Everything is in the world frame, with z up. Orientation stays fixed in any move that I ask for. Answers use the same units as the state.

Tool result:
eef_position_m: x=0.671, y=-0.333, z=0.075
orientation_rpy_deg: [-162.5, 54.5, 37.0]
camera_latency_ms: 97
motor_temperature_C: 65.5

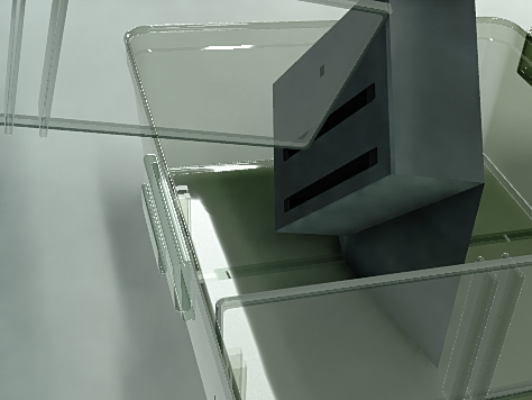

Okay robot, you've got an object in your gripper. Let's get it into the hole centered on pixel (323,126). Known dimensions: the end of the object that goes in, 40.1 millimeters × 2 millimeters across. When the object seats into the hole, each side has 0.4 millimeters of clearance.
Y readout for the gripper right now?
-0.333

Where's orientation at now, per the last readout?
[-162.5, 54.5, 37.0]

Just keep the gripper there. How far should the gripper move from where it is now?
x=0.000, y=0.000, z=0.000
